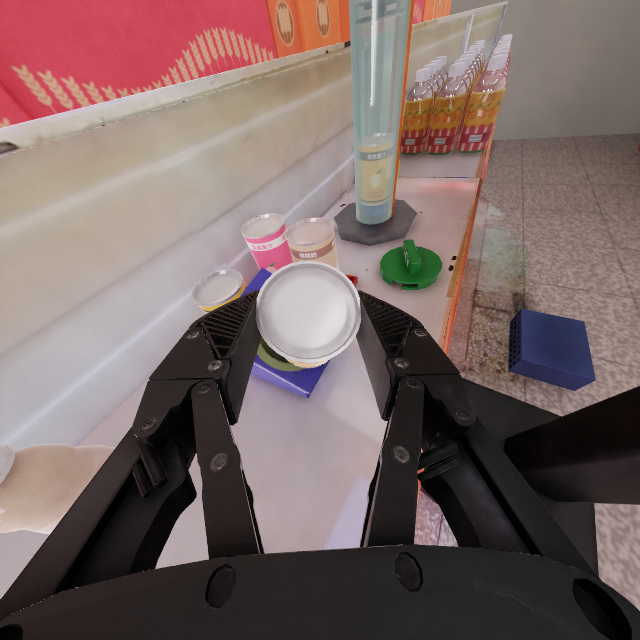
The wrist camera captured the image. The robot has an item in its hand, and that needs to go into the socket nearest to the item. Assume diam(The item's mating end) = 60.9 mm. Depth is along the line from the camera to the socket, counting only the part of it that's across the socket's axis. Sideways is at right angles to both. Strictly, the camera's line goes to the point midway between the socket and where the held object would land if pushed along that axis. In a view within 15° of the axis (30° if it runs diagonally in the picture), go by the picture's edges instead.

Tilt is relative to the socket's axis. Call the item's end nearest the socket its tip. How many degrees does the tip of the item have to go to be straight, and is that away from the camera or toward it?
7.0°, toward the camera
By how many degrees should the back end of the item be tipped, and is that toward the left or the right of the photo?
6.9°, toward the right.
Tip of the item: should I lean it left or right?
Left.
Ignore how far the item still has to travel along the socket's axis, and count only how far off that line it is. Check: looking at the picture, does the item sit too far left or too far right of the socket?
Too far right
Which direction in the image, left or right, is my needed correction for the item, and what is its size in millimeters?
Left, 17.8 mm
